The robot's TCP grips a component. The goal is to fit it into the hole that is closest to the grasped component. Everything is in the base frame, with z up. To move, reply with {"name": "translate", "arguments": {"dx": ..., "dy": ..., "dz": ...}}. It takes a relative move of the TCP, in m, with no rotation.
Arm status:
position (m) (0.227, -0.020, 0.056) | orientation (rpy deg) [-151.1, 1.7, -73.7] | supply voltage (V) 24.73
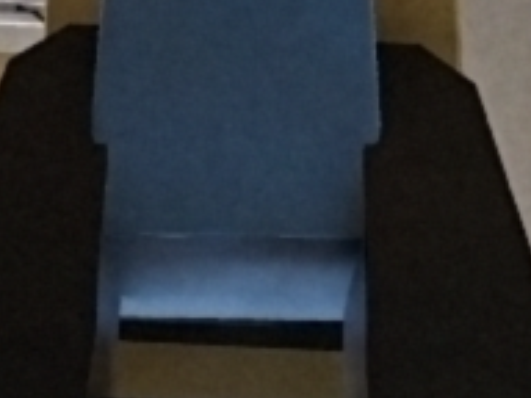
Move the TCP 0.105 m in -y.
{"name": "translate", "arguments": {"dx": 0.000, "dy": -0.105, "dz": 0.000}}
